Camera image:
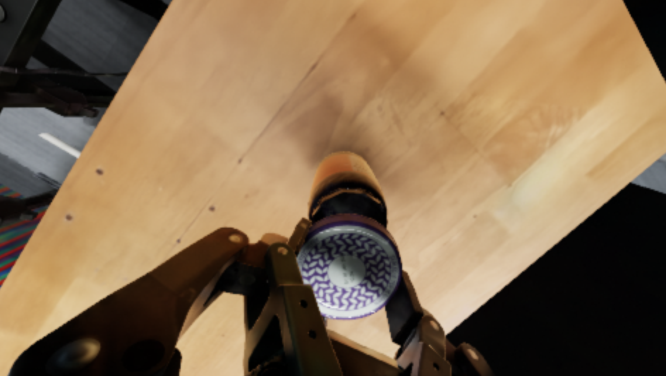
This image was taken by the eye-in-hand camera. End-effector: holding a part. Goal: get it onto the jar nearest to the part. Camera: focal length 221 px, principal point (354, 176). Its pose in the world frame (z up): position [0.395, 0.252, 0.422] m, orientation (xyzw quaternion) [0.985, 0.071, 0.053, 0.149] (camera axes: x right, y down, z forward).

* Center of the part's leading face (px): (346, 263)
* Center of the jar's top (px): (349, 227)
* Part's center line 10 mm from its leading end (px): (346, 273)
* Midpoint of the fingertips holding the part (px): (348, 251)
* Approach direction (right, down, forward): [-0.08, -0.30, 0.95]
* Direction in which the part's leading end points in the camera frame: [-0.03, -0.22, 0.98]
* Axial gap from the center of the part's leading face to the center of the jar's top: 36.3 mm
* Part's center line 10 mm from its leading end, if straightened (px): (347, 274)
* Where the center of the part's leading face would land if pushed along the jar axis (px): (344, 232)
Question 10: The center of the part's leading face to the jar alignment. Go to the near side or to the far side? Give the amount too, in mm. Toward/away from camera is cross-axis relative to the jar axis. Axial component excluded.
Near side, 3.4 mm
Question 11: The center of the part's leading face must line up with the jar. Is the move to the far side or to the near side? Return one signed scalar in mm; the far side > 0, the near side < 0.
-3.4
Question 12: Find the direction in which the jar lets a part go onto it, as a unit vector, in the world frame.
[0.00, 0.00, -1.00]
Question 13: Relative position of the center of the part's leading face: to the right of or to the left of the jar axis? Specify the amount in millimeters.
Left, 4.5 mm
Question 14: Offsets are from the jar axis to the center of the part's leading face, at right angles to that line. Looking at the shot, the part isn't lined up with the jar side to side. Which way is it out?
Left
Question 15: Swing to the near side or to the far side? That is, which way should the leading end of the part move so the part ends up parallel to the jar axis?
Near side
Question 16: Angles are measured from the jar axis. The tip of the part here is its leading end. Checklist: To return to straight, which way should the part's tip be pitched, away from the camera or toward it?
The tip should be pitched 5° toward the camera.
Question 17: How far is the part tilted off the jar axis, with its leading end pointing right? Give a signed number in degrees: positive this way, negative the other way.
3
